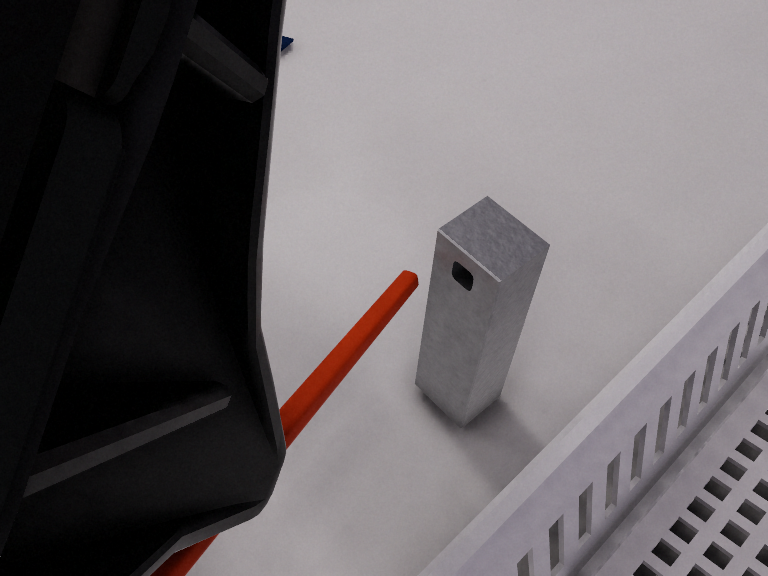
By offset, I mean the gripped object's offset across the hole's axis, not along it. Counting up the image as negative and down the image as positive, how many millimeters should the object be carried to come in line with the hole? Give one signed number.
+6.2 mm

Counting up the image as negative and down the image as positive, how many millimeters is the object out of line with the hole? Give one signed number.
-6.2 mm

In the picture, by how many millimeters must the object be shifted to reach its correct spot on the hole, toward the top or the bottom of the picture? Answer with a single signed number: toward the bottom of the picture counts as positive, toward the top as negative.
+6.2 mm

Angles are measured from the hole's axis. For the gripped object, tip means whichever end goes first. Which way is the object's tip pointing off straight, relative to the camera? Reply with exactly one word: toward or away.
away

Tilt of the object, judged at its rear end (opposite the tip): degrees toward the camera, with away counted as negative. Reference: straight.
10°

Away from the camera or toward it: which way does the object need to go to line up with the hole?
toward

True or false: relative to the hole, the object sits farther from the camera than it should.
True

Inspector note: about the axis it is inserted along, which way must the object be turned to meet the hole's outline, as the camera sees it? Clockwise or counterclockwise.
clockwise

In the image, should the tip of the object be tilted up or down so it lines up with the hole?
down
